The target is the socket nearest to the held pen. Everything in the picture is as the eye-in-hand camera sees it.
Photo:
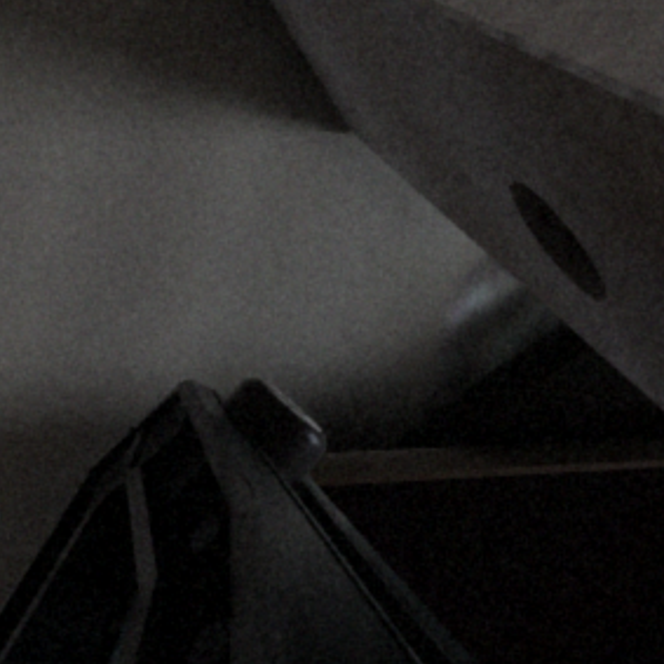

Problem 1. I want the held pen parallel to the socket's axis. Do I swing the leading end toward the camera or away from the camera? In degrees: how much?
toward, 1°

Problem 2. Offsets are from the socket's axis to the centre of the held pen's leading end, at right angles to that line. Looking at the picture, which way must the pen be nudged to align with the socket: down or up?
Down

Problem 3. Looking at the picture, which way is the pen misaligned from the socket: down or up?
Up

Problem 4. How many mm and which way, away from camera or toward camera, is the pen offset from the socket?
2 mm toward the camera.

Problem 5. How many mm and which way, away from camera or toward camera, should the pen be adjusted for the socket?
2 mm away from the camera.

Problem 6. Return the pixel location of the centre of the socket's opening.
(556,241)

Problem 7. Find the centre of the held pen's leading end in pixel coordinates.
(291,405)

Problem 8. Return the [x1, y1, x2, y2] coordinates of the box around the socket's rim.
[510, 181, 606, 302]

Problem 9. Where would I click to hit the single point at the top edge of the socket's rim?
(510,181)

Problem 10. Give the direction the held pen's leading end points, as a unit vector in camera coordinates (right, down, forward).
[0.64, -0.74, 0.18]

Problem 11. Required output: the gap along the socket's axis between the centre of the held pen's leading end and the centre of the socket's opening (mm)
29 mm

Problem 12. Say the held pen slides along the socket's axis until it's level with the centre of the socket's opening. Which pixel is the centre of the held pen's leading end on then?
(545,218)
